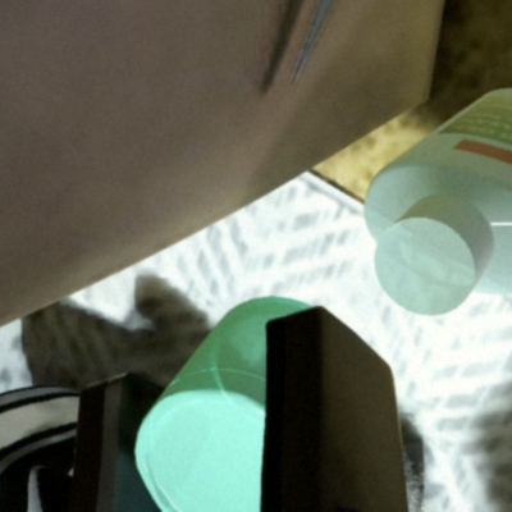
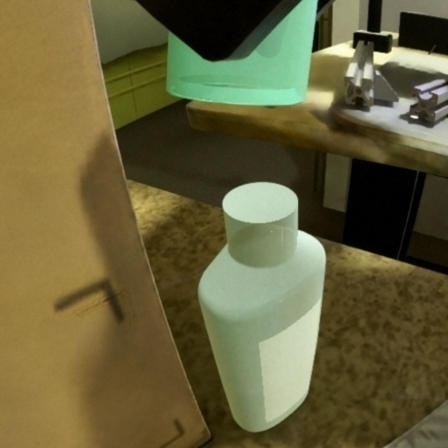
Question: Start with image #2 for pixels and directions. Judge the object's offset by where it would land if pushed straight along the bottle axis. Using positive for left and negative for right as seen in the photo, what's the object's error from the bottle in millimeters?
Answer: +3.6 mm

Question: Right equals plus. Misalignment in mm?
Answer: -3.6 mm

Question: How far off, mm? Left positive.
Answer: 3.6 mm

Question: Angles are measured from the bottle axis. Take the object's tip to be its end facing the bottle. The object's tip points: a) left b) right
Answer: a

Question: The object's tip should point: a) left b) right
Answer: b

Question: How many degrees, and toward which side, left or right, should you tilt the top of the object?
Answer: 7 degrees, left

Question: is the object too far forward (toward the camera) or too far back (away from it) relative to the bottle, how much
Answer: too far forward, 13.0 mm

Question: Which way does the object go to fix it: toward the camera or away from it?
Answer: Away from the camera, 13.0 mm.

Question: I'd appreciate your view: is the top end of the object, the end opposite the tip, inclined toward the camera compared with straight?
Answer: No
